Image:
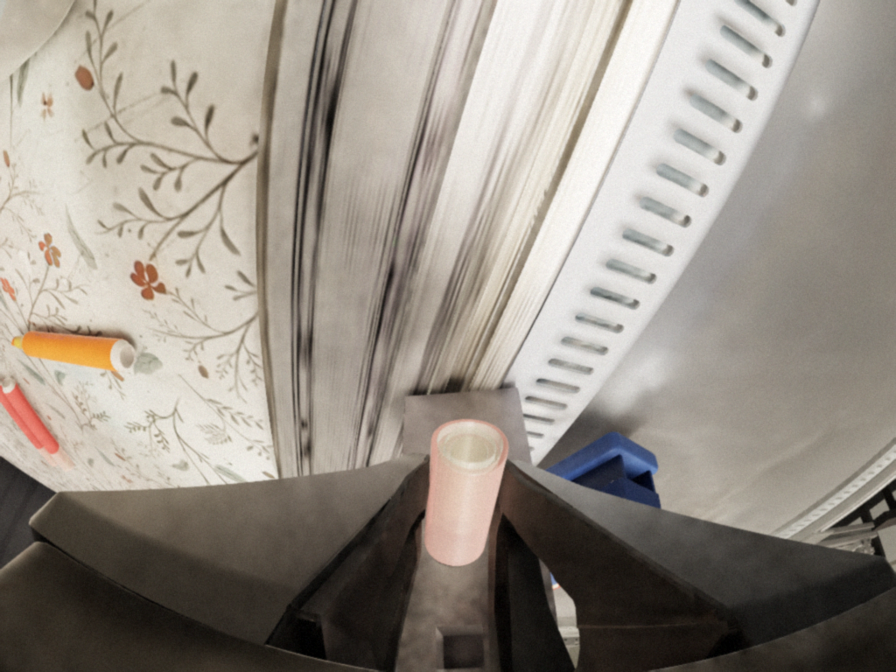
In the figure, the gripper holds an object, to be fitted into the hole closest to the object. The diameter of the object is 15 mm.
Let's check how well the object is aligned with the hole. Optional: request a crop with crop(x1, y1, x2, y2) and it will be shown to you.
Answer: crop(270, 390, 520, 640)
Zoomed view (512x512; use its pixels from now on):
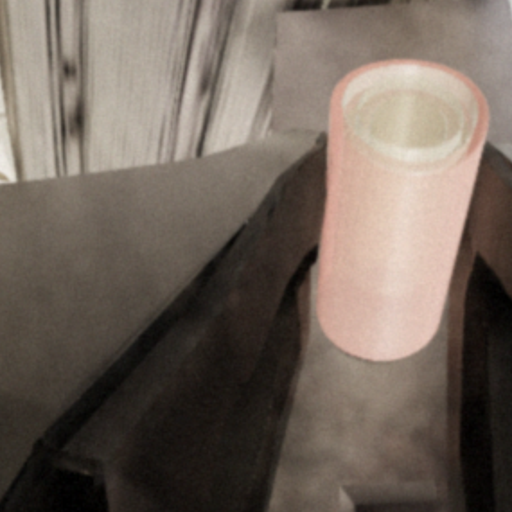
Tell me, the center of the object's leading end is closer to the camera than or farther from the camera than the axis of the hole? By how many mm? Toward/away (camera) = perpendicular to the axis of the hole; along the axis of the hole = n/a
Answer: closer, 6.5 mm
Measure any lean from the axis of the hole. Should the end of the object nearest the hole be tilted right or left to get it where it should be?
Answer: right
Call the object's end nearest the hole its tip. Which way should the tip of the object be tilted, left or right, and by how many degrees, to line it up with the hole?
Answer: Right, 10 degrees
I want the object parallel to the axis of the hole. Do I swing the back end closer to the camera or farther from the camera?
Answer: closer
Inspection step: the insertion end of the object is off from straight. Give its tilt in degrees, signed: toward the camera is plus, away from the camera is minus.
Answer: 9°
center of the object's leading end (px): (378, 308)
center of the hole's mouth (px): (379, 304)
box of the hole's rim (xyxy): [318, 251, 440, 361]
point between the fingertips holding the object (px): (395, 190)
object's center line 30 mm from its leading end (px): (405, 146)
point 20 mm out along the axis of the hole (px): (368, 247)
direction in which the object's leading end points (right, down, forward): [-0.07, 0.86, 0.50]
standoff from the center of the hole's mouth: 15.8 mm
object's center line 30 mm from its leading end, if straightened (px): (357, 195)
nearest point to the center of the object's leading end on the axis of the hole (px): (370, 261)
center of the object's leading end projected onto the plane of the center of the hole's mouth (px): (386, 347)
